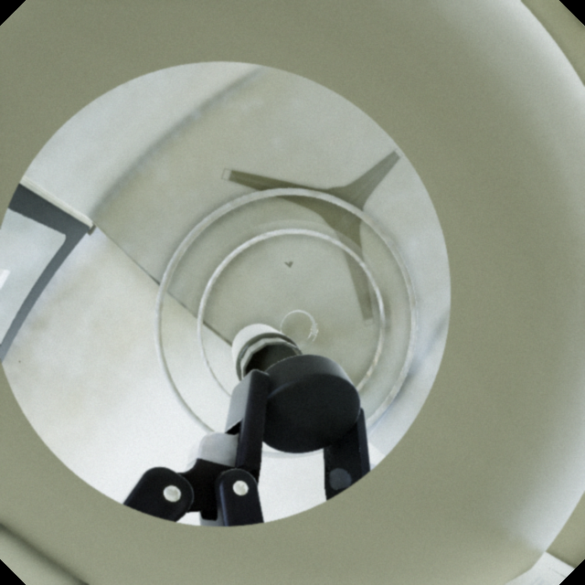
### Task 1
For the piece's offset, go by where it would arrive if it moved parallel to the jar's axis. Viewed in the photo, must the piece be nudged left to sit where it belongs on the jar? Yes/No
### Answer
Yes

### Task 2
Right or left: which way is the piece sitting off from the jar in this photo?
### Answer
right

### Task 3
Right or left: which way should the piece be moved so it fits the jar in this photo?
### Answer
left

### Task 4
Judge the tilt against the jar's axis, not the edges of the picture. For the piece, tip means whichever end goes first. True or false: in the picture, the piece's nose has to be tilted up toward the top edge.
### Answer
False

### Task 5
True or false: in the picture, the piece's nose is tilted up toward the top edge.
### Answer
True

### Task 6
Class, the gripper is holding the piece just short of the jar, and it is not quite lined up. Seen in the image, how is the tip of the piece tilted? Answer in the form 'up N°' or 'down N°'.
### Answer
up 18°
